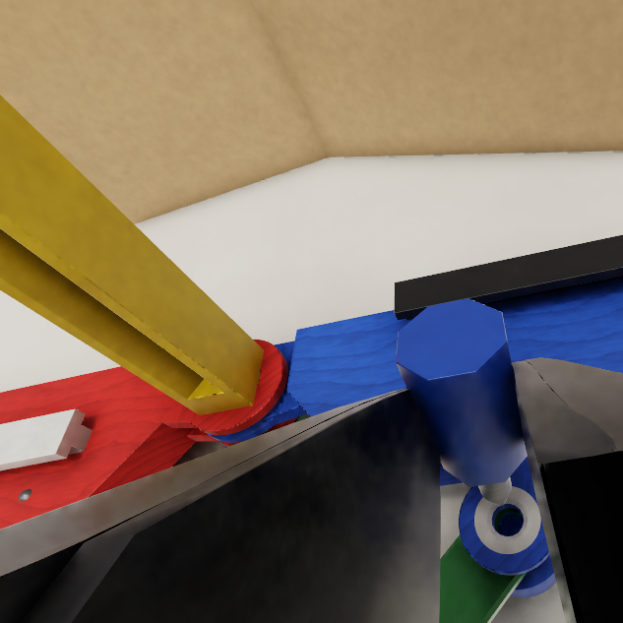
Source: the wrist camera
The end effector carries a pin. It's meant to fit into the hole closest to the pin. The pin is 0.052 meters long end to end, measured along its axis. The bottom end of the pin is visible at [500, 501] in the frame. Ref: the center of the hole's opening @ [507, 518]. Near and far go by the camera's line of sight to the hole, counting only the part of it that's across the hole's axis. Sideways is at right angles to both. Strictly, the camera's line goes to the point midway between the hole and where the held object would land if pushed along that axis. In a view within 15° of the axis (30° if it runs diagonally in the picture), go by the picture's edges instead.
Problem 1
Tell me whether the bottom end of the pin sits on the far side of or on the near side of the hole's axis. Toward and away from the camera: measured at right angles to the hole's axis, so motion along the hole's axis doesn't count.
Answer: Far side
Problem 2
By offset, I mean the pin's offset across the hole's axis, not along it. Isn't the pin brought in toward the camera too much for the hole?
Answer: No
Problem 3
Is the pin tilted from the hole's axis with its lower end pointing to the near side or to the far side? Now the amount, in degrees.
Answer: 9° to the near side
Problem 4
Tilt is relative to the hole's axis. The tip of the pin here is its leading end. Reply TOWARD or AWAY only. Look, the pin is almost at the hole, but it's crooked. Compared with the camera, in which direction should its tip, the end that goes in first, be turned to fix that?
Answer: AWAY
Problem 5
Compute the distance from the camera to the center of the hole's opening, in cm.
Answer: 11.2 cm
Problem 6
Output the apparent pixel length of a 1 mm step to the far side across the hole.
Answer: 4.2
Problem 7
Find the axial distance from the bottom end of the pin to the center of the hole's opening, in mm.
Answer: 6.8
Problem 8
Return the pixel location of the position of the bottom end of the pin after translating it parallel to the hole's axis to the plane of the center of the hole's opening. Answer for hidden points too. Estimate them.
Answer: [504, 509]
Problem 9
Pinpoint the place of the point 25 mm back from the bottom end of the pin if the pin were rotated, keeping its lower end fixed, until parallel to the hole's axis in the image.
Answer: [481, 462]
